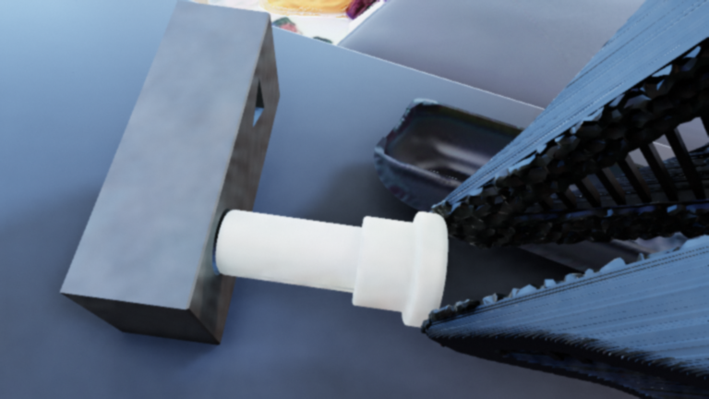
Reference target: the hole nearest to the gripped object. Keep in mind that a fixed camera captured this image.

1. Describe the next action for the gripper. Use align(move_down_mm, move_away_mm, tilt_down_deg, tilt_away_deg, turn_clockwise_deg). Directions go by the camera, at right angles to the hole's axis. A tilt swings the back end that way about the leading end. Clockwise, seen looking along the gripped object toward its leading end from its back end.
align(0.1, 5.5, 0, 0, 0)
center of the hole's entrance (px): [222, 241]
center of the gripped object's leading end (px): [224, 241]
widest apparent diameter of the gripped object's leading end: 66 px
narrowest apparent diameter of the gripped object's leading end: 16 px
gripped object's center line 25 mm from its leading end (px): [329, 256]
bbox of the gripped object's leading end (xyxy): [214, 209, 233, 274]
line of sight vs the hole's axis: 75.9°
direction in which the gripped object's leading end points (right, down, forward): [-0.99, -0.14, 0.00]
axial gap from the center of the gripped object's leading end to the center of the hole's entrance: 1.7 mm
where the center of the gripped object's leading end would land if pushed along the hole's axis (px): [217, 240]
